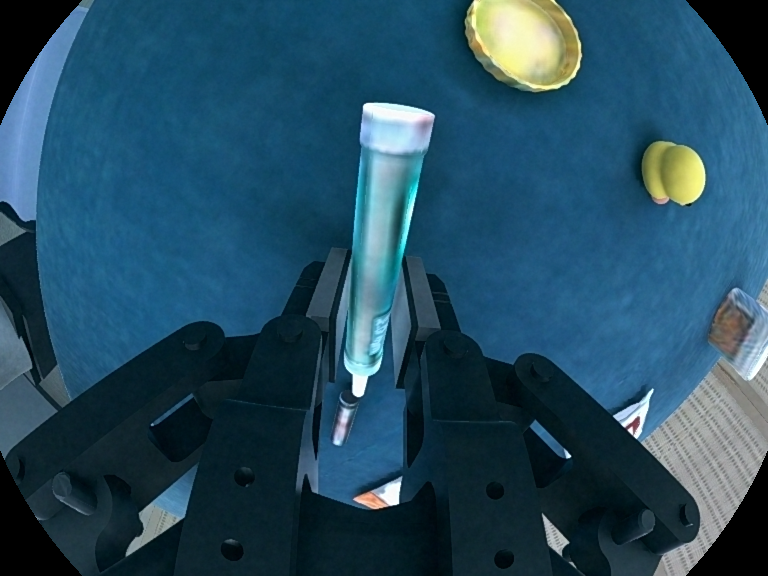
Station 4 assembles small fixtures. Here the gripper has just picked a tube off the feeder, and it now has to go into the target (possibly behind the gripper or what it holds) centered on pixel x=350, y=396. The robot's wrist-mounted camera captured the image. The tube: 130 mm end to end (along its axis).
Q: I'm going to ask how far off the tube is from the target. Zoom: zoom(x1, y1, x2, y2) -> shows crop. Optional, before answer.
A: zoom(300, 320, 400, 420)
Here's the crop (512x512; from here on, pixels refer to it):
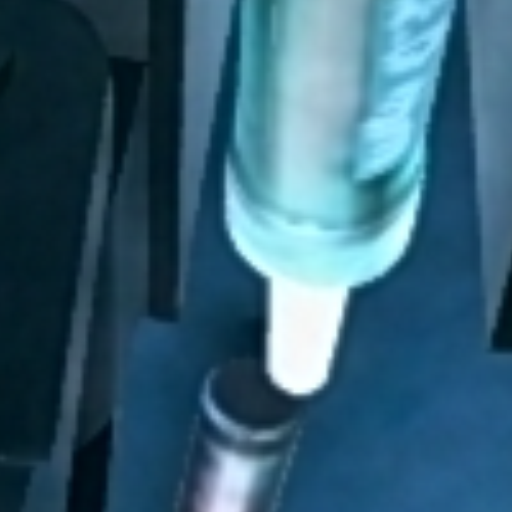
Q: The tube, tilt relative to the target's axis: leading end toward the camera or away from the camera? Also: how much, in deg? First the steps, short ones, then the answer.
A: If it were straight, the tube would be seen about 43° from end-on
It's seen about 26° from end-on
Its back end leans 43 - 26 = 17° toward the camera, so its leading end points away from the camera
=> Away, 17°
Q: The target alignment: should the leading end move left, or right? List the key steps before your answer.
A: Leading end at (298, 367), target at (256, 393)
Gap along the axis ≈ 5.5 mm
Pushed straight in, it lands at (288, 400)
Its miss has a component of 32.5 px right
Scale that way ≈ 9.59 px/mm
Offset = 32.5 / 9.59 = 3.4 mm
=> Left
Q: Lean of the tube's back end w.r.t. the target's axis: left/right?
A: Left
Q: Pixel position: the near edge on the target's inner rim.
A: (246, 425)
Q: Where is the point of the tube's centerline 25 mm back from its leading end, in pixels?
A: (314, 245)
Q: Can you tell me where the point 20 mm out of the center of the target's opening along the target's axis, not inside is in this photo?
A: (292, 262)
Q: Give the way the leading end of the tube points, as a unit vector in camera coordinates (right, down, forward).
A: [-0.13, 0.72, 0.68]
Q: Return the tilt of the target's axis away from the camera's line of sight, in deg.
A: 41°
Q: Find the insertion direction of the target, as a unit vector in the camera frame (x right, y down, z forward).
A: [-0.25, 0.86, 0.44]
